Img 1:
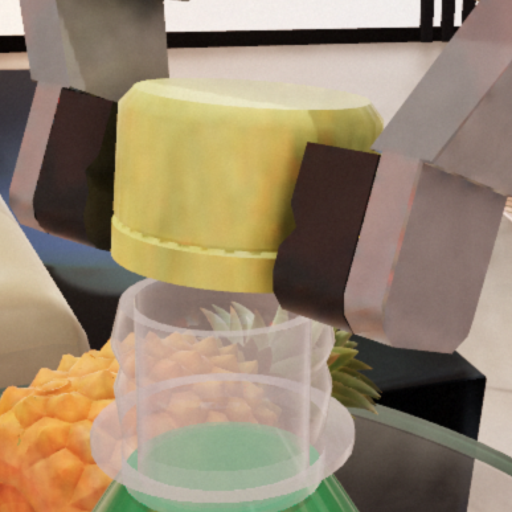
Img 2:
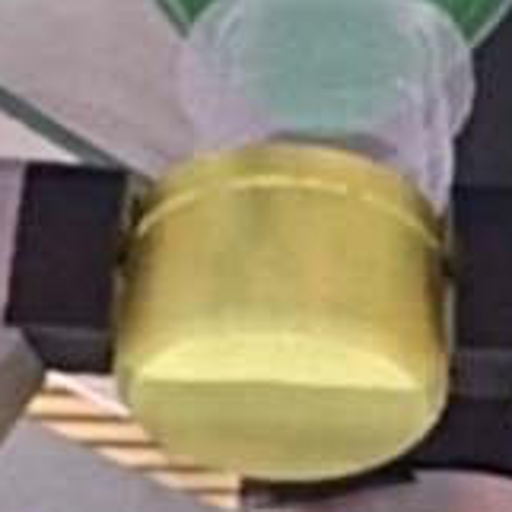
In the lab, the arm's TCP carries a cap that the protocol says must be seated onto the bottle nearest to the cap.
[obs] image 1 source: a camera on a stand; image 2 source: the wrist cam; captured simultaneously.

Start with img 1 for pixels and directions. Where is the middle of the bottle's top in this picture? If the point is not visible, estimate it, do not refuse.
[224, 298]
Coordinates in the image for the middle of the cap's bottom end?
[244, 255]
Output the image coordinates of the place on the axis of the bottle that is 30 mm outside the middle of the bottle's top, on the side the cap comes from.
[223, 50]
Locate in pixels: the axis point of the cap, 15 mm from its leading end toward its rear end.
[251, 129]
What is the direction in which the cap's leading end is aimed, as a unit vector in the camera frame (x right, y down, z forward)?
[-0.08, 0.97, 0.23]
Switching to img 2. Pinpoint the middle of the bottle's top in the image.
[321, 200]
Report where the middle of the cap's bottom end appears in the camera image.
[287, 246]
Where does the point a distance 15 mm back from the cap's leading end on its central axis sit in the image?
[280, 373]
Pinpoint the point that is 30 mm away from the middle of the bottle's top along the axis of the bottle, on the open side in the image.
[312, 446]
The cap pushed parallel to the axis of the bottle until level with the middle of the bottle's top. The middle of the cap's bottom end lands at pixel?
[290, 201]
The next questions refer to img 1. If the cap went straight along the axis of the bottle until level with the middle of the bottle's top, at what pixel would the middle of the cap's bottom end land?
[244, 304]
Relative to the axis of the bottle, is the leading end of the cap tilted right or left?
Left
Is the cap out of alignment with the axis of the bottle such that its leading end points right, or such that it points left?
Left
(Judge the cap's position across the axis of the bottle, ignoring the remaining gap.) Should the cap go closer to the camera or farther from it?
Farther
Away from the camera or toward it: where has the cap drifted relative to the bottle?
Toward it
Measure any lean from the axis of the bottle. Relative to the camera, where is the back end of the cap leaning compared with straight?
Away from the camera
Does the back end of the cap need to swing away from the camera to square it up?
No
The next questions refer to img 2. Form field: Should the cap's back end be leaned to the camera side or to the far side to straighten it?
The back end should be leaned 4° to the camera side.
